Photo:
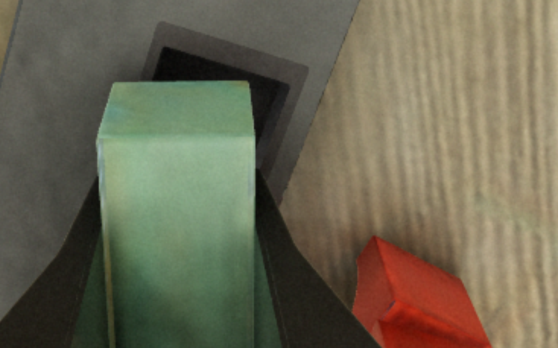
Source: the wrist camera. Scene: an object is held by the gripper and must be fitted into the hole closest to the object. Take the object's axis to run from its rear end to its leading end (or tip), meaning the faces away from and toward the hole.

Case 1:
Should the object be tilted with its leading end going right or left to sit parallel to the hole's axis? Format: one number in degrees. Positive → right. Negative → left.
1
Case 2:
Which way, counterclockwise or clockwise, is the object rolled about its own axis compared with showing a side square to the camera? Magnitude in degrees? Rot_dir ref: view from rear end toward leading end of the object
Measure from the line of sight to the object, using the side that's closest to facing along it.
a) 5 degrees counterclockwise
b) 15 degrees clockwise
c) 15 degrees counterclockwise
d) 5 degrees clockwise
a
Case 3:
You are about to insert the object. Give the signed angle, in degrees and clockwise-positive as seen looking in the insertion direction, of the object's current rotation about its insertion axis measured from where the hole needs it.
-18°
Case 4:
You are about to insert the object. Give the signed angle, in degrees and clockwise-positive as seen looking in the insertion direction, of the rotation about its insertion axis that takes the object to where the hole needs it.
+18°
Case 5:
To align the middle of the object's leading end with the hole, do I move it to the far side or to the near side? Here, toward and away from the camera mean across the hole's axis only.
near side
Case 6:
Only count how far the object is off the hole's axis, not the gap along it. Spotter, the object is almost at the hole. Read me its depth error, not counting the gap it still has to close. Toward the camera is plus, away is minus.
-1.1 mm
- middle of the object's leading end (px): [184, 203]
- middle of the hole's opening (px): [187, 180]
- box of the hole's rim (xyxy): [92, 45, 291, 302]
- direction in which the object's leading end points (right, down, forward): [-0.01, -0.33, 0.94]
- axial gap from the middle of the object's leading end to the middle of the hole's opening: 9.0 mm
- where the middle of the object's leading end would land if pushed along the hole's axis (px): [185, 185]
